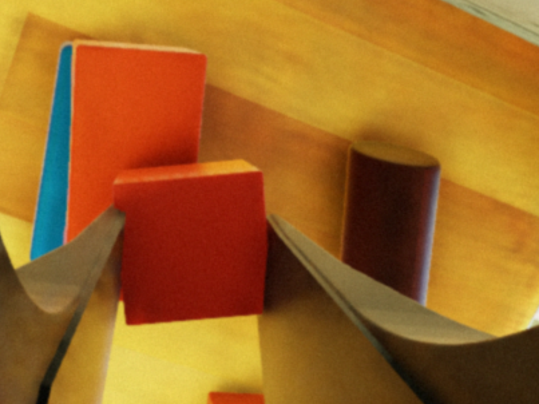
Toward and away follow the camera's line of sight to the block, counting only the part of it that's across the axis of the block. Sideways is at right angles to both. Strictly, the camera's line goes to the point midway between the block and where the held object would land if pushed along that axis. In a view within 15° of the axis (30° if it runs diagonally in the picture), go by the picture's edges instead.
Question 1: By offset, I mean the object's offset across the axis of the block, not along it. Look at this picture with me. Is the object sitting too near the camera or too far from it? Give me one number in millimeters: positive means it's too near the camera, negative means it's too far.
-13.5 mm

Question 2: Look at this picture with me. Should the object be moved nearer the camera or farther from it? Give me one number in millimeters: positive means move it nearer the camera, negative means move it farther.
+13.5 mm

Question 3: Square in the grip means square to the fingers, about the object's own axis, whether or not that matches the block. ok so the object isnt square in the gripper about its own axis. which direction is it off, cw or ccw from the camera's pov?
ccw

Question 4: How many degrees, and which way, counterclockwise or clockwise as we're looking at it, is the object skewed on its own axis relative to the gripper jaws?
10 degrees counterclockwise

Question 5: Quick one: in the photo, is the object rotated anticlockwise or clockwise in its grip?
It's rotated anticlockwise in its grip.

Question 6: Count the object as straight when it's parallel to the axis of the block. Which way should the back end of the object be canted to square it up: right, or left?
It should be canted right.

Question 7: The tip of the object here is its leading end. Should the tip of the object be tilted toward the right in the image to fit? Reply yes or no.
no

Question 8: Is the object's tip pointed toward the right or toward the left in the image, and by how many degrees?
Toward the right, 3°

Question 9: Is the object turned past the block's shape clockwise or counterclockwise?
counterclockwise

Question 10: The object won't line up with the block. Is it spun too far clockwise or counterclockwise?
It's spun 9° too far counterclockwise.

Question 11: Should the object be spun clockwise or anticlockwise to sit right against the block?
clockwise

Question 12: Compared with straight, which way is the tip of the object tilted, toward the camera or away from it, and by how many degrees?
Away from the camera, 10°

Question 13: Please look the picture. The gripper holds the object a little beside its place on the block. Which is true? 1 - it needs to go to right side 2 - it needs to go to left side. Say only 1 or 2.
2
